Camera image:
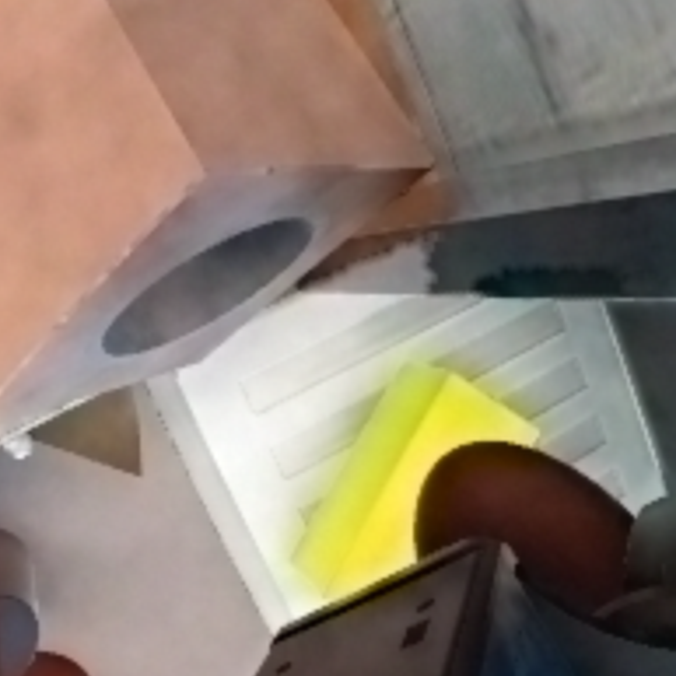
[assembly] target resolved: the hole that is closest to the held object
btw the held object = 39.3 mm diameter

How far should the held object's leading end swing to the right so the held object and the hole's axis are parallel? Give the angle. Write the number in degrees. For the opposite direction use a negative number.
4.2
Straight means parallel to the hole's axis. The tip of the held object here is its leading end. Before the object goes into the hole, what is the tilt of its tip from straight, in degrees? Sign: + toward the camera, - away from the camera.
+10.0°
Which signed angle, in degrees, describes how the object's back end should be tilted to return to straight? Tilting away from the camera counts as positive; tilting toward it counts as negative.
-10.0°
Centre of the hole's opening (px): (209,289)
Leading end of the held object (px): (445,454)
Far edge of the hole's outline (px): (229,311)
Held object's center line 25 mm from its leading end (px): (533,573)
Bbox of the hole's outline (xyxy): [101, 218, 313, 355]
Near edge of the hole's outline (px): (183,262)
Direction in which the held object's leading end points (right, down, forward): [-0.58, -0.81, -0.11]
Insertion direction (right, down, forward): [-0.54, -0.84, 0.07]
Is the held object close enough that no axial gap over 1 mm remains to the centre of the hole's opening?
No
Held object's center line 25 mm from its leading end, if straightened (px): (529,584)
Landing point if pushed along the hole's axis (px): (304,229)
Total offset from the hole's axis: 18.7 mm
